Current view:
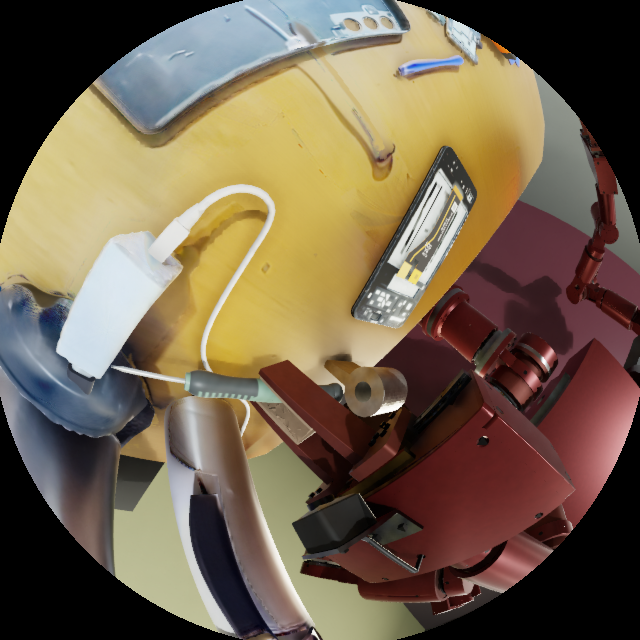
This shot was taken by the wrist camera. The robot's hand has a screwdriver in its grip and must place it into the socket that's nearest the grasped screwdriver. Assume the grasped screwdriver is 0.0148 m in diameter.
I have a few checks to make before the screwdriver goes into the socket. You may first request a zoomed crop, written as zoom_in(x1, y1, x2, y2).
zoom_in(300, 340, 400, 440)
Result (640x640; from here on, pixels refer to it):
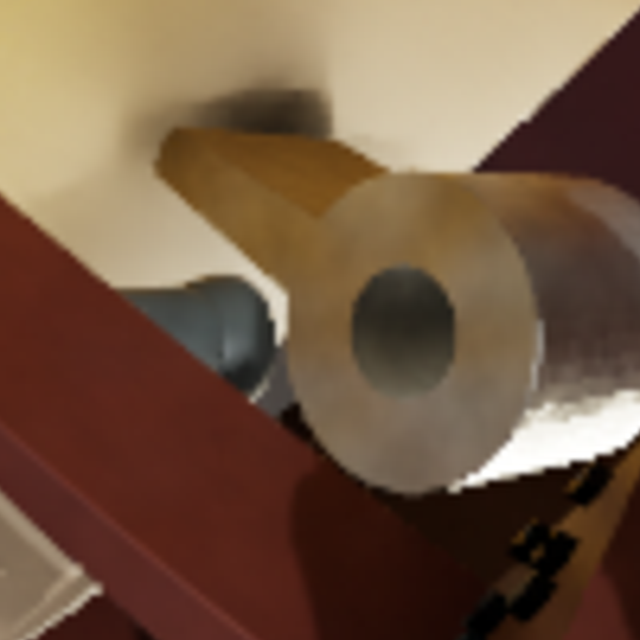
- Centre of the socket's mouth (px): [401, 332]
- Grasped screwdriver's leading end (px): [242, 343]
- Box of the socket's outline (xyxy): [350, 265, 456, 400]
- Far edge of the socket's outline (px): [350, 336]
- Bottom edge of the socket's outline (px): [405, 400]
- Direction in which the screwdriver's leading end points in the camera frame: [0.78, 0.22, 0.58]
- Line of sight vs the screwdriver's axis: 47°
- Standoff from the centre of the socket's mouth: 0.0266 m
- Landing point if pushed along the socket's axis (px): [400, 333]
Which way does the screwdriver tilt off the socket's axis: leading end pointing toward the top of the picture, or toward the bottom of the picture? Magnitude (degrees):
Down, 3°
